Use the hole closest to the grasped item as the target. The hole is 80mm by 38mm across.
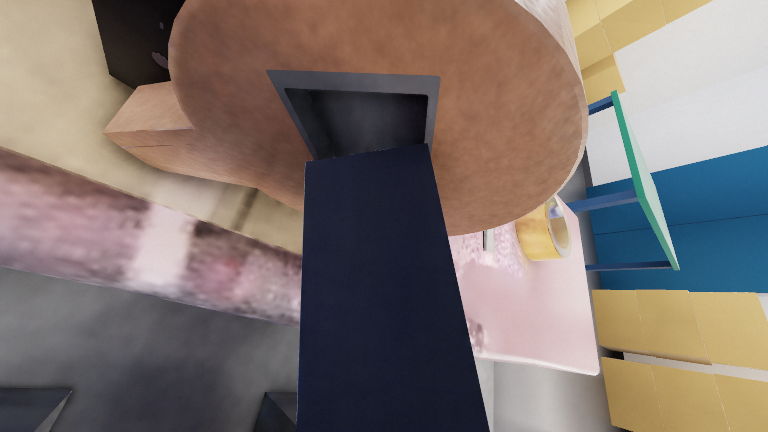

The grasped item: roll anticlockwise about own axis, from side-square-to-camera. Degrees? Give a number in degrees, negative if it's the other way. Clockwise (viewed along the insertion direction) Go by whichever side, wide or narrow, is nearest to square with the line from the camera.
+4
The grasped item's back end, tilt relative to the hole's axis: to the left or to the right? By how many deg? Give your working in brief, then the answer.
Leading end at x=382, y=209
50 mm back along its center line: x=396, y=346
If it were straight, that would be at x=356, y=344
The difference has a component of 39.5 px to the right
At about 3.01 px/mm, that's 39.5 / 3.01 = 13.1 mm
Its back end leans asin(13.1 / 50) = 15° that way, so its leading end points to the left
=> right, 15°
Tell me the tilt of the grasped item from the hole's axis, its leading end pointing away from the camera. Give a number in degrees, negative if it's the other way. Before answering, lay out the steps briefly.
If it were straight, the grasped item would be seen about 66° from end-on
It's seen about 64° from end-on
Its back end leans 66 - 64 = 2° nearer to the camera, so its leading end points further from the camera
=> +2
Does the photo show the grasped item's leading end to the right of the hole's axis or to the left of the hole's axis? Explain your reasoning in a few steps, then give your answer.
Leading end at x=382, y=209, hole at x=372, y=177
Gap along the axis ≈ 9.3 mm
Pushed straight in, it lands at x=385, y=190
Its miss has a component of 15.4 px to the right
Scale that way ≈ 2.44 px/mm
Offset = 15.4 / 2.44 = 6.3 mm
=> right
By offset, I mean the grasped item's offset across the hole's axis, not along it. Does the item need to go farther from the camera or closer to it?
Closer to the camera, by 7.7 mm.
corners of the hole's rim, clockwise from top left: x=282, y=87, x=428, y=94, x=417, y=223, x=348, y=214
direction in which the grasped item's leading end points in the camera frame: [-0.10, -0.91, 0.41]
